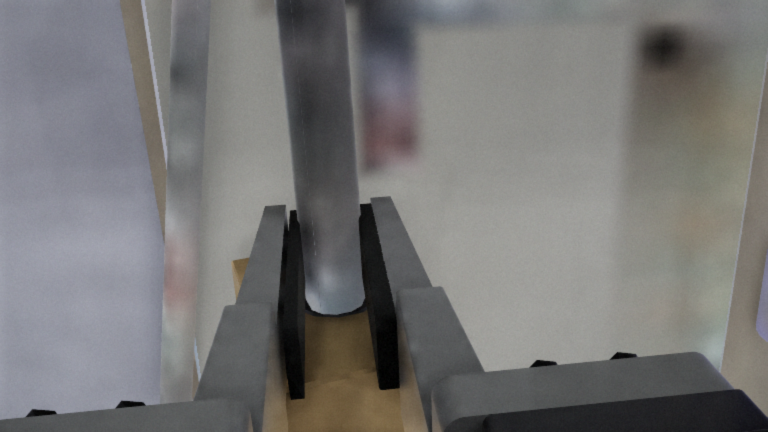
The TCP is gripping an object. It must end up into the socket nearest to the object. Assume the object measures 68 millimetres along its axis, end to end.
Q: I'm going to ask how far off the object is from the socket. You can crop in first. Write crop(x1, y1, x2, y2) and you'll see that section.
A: crop(140, 60, 480, 400)
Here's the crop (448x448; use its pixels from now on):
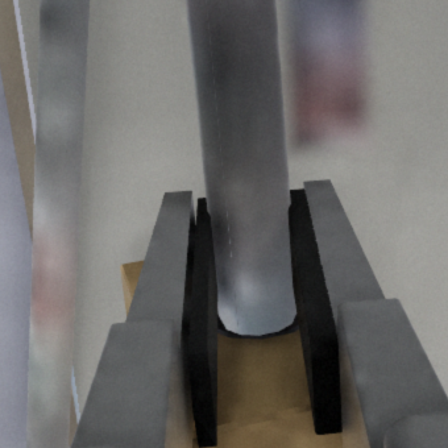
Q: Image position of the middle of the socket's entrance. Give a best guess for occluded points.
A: (260, 310)
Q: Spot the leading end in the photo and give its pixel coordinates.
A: (259, 320)
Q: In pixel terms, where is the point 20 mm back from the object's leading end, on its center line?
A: (248, 195)
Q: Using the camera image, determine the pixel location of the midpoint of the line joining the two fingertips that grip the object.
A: (251, 228)
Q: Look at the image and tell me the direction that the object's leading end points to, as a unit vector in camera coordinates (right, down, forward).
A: [0.06, 0.94, 0.34]
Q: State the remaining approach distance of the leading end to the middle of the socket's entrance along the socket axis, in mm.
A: 0 mm
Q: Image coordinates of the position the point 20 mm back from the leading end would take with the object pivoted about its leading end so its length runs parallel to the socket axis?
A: (249, 195)
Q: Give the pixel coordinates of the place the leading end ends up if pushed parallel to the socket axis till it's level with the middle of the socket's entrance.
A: (259, 322)
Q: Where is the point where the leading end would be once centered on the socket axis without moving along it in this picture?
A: (260, 309)
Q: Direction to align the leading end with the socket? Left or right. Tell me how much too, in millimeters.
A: 0 mm
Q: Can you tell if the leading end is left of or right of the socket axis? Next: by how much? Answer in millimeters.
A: 0 mm
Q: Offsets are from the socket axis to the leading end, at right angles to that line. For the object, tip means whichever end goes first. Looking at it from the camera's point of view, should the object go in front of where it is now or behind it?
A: behind
